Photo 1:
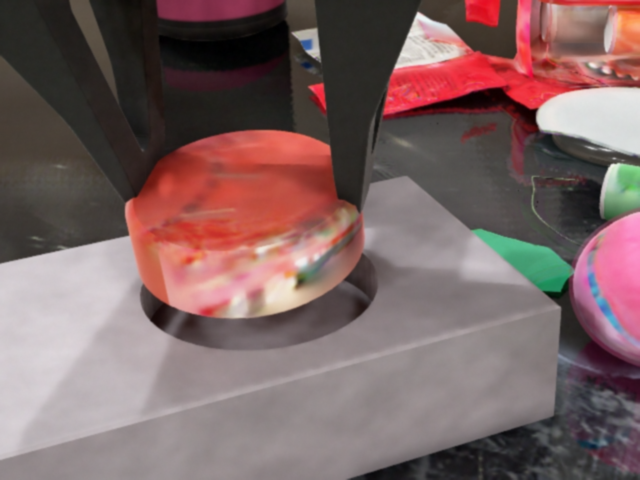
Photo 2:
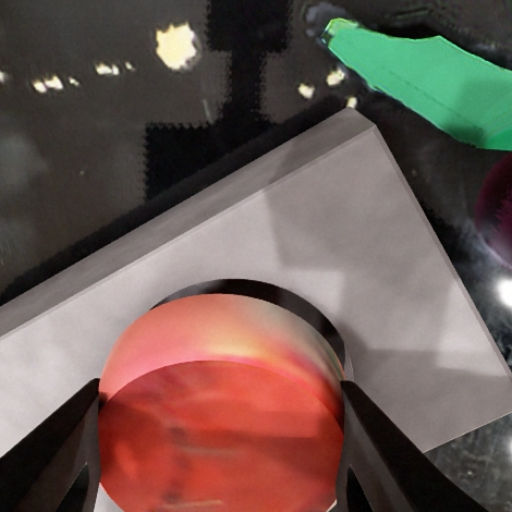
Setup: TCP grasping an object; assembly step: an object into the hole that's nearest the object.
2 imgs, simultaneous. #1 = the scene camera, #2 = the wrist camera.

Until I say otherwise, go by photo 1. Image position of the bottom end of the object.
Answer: (251, 251)

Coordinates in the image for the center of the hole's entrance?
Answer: (259, 283)

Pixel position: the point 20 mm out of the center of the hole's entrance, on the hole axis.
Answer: (253, 205)

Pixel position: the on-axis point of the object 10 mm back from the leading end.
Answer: (246, 215)

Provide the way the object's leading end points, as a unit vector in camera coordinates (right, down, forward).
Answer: [0.09, 0.81, 0.58]

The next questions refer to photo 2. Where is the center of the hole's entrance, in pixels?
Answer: (235, 386)

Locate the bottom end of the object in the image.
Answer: (224, 389)

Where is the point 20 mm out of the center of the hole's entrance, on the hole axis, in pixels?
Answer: (232, 452)

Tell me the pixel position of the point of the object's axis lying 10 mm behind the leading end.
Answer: (220, 426)

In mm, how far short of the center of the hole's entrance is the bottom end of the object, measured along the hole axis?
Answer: 6.2 mm

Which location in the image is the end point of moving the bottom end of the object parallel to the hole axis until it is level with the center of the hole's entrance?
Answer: (225, 371)

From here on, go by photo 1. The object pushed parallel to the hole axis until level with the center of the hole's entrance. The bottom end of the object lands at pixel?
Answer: (253, 274)

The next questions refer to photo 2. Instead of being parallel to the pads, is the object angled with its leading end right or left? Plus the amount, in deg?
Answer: 1° right

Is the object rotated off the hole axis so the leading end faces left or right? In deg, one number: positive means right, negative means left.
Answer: 1

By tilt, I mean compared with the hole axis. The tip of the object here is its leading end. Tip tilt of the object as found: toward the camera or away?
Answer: As found, the tip is tilted 8° toward the camera.

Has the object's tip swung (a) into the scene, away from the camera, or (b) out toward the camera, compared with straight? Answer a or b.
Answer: b

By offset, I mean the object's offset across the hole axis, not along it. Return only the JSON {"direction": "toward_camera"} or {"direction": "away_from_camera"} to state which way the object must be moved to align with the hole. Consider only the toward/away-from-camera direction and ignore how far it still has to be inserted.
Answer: {"direction": "away_from_camera"}

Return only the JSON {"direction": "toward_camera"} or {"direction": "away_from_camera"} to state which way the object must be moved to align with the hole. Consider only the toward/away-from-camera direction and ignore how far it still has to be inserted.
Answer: {"direction": "away_from_camera"}
